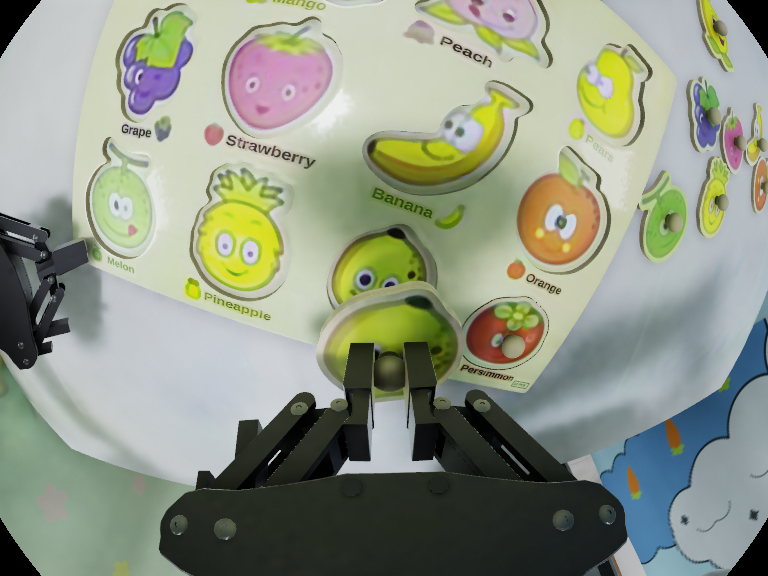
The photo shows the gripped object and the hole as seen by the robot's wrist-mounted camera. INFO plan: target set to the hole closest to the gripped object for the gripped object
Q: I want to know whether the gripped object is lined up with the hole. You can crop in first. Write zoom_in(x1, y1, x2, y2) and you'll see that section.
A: zoom_in(280, 180, 560, 460)
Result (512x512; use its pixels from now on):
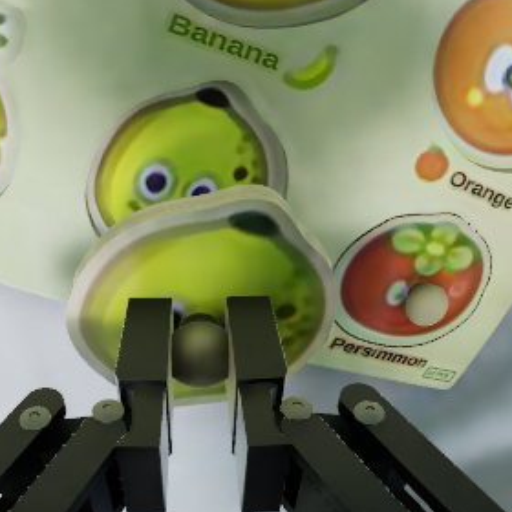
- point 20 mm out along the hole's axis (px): [193, 234]
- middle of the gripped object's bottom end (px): [200, 309]
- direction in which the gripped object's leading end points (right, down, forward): [-0.01, -0.58, 0.81]
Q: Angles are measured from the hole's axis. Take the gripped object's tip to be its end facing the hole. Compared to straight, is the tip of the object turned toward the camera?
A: Yes
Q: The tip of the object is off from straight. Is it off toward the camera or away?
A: toward
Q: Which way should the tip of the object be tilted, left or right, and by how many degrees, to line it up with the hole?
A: Left, 4 degrees
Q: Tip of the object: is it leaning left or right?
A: Right.
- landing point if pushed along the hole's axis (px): [188, 206]
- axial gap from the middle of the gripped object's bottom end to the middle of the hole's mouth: 0.0421 m
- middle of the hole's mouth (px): [188, 194]
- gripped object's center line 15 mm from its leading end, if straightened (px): [207, 365]
